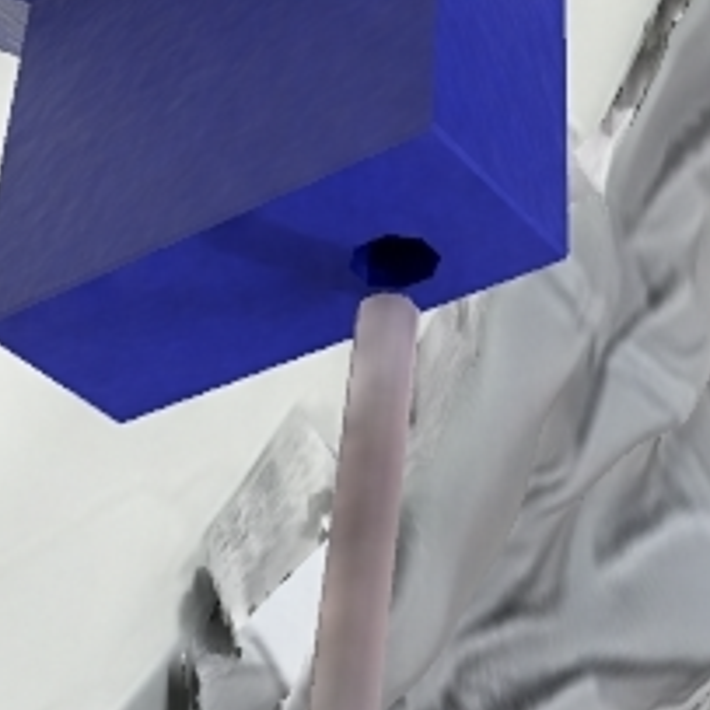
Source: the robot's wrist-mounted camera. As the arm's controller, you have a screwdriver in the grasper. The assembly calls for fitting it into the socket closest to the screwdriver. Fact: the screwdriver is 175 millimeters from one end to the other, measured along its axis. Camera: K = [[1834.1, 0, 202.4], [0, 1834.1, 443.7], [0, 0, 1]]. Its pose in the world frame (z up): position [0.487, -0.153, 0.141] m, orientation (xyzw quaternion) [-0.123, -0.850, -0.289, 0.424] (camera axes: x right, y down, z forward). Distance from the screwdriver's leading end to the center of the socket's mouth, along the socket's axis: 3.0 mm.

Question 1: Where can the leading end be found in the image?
(388, 312)
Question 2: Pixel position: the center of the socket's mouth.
(394, 262)
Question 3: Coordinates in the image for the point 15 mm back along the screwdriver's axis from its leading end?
(365, 478)
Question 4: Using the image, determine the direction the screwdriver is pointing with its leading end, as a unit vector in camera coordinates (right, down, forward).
[0.16, -0.81, 0.56]
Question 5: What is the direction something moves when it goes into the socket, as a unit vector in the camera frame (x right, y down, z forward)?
[0.09, -0.86, 0.50]
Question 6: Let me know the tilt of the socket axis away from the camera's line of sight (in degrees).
54
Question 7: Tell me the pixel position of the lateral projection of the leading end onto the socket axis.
(392, 295)
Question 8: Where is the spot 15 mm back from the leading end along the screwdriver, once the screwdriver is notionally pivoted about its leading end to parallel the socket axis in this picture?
(379, 488)
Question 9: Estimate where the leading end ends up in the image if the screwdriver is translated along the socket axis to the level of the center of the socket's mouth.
(389, 280)
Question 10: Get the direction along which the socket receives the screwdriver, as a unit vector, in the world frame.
[-0.77, -0.39, -0.50]
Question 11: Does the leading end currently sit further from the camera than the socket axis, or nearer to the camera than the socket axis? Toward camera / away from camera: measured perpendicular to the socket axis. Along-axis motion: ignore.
further
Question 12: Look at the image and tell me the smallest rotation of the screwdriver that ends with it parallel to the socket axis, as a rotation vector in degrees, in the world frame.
[-1, -4, 5]
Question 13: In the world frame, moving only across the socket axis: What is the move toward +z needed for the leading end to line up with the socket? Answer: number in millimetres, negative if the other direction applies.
0.6
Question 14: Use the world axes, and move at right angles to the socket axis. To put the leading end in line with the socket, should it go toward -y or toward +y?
-y
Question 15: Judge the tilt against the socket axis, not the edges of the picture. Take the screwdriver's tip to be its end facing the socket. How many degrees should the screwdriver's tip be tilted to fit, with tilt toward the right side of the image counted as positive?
-4°
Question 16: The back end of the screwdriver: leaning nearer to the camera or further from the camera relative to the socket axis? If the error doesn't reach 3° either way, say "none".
nearer
